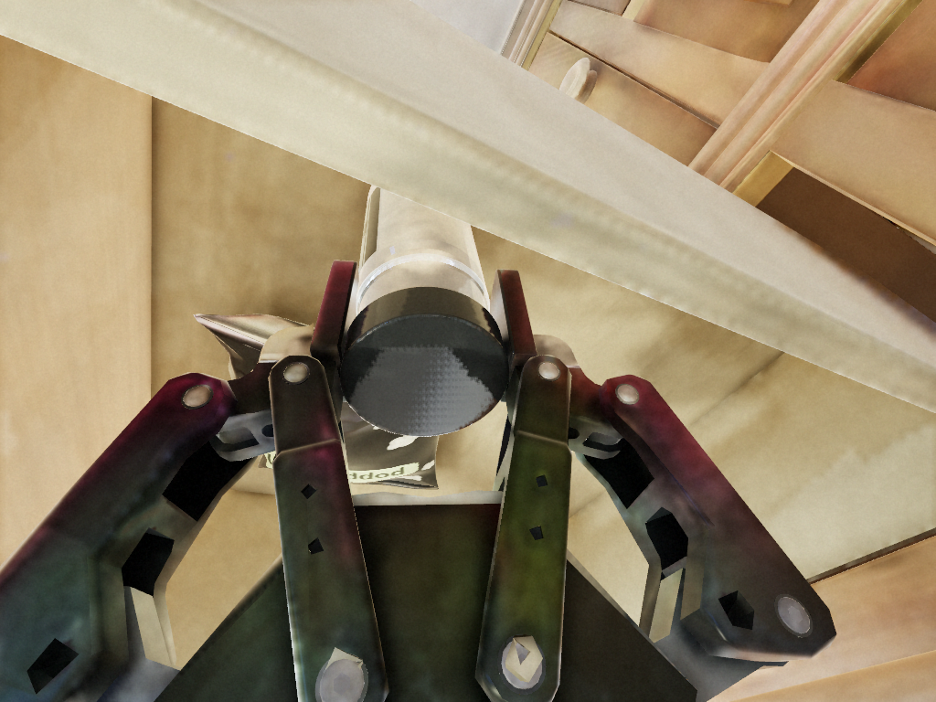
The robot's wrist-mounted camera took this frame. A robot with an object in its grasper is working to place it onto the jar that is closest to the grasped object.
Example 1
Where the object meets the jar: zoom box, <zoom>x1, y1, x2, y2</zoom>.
<zoom>300, 250, 590, 540</zoom>
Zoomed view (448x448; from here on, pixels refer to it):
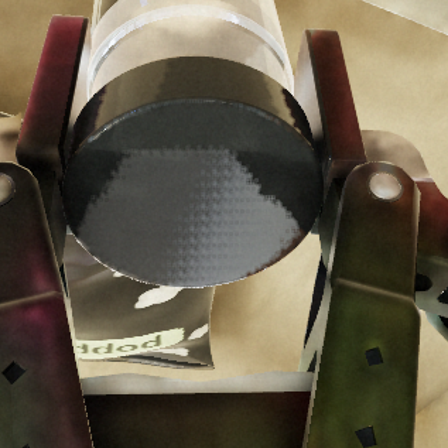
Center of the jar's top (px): (194, 140)
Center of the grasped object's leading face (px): (193, 159)
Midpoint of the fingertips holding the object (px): (194, 52)
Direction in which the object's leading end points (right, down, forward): [-0.11, -0.64, 0.76]
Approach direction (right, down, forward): [-0.11, -0.69, 0.72]
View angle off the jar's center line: 42.0 deg
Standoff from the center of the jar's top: 5 mm
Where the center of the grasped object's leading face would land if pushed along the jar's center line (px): (192, 140)
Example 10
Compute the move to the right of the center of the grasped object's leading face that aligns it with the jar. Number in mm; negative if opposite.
0
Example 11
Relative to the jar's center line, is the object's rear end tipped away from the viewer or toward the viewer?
Toward
